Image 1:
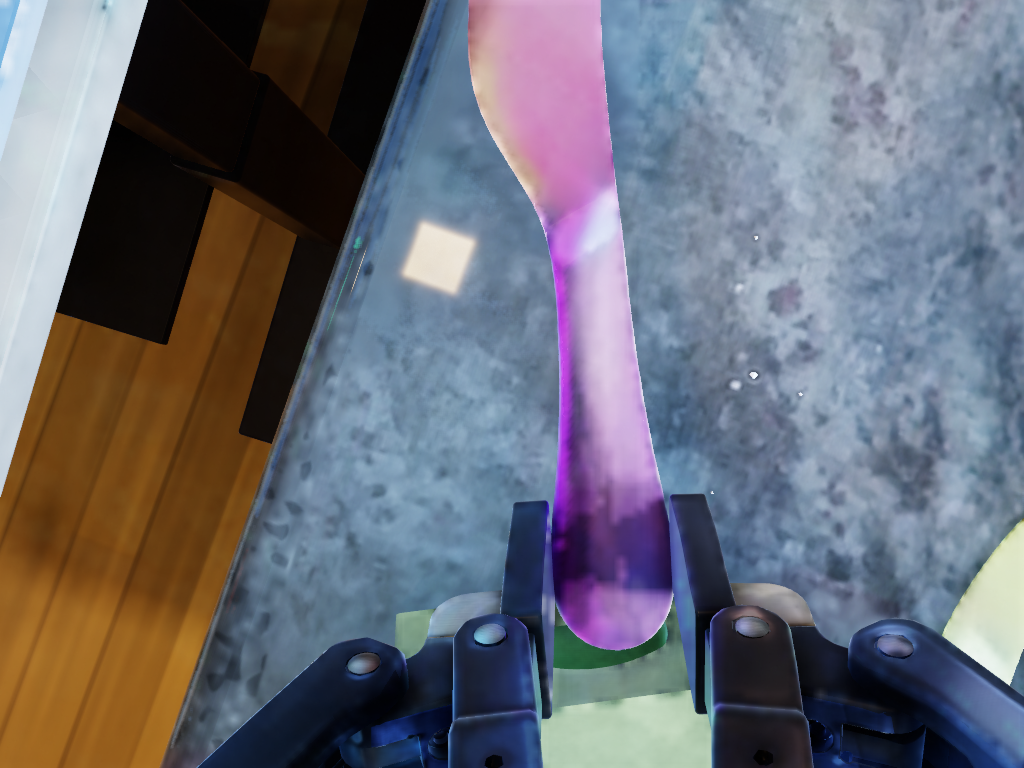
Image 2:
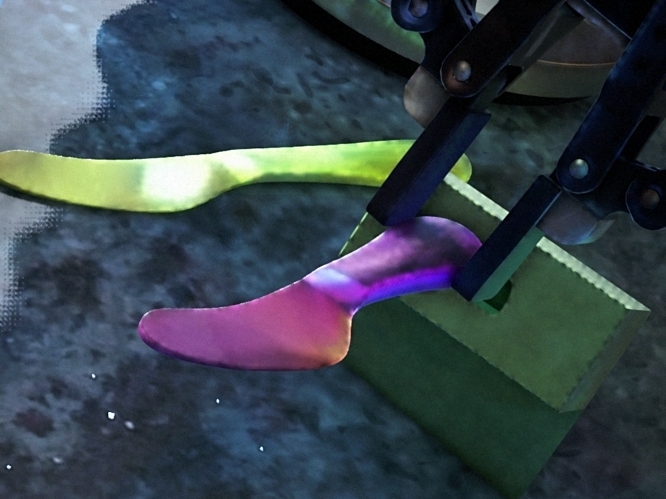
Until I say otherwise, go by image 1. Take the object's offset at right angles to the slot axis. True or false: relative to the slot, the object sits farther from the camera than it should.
False

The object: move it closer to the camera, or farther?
Farther

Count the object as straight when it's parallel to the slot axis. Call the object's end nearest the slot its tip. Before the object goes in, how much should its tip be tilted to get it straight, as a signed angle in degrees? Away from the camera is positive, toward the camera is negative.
+14°

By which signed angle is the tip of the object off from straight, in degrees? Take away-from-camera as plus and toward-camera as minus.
-14°

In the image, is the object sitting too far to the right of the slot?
Yes

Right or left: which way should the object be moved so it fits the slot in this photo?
left
